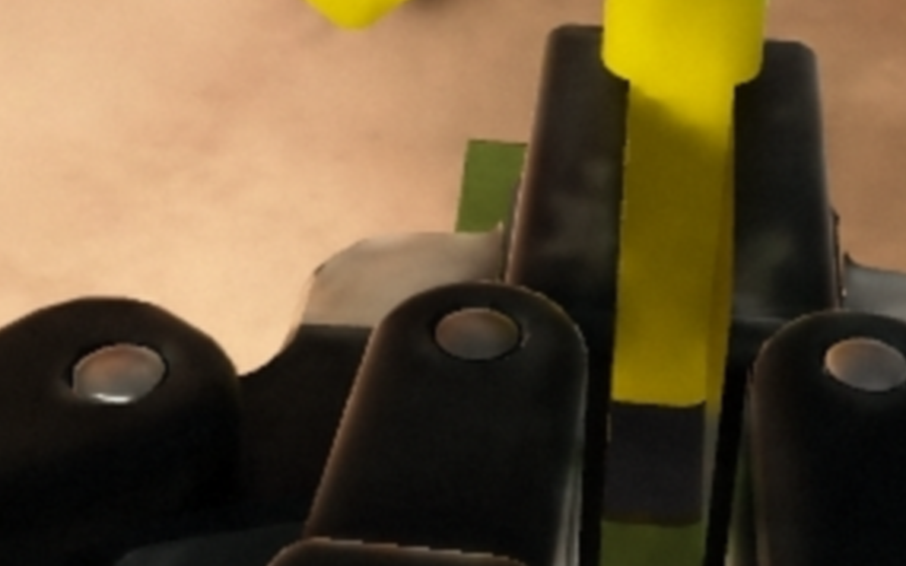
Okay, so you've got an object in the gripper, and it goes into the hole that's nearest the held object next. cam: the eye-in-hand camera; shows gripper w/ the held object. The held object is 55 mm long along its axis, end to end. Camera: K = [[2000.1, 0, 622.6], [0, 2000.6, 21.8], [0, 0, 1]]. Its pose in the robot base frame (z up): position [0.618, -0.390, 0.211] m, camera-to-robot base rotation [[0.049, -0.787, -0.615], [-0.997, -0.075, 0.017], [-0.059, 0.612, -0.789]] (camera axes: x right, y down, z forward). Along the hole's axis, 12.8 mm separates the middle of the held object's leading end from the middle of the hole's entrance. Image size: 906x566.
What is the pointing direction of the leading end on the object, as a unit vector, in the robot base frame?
[-0.99, 0.00, 0.13]

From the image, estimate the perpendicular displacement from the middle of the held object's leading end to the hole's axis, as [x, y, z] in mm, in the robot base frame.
[0.0, 0.2, 0.1]

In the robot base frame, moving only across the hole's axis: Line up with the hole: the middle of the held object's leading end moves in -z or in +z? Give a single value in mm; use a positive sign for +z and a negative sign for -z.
0.1

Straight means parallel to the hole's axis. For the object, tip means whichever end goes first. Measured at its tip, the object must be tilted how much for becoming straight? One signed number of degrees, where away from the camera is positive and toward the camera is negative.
+23°

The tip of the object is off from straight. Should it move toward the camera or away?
away
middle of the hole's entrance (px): (645, 451)
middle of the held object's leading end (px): (653, 383)
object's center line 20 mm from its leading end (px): (671, 179)
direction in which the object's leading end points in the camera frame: [-0.06, 0.86, 0.51]
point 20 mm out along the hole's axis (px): (655, 342)
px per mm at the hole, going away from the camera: 10.9
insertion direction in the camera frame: [-0.03, 0.59, 0.80]
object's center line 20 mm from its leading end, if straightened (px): (665, 258)
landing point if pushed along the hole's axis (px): (647, 450)
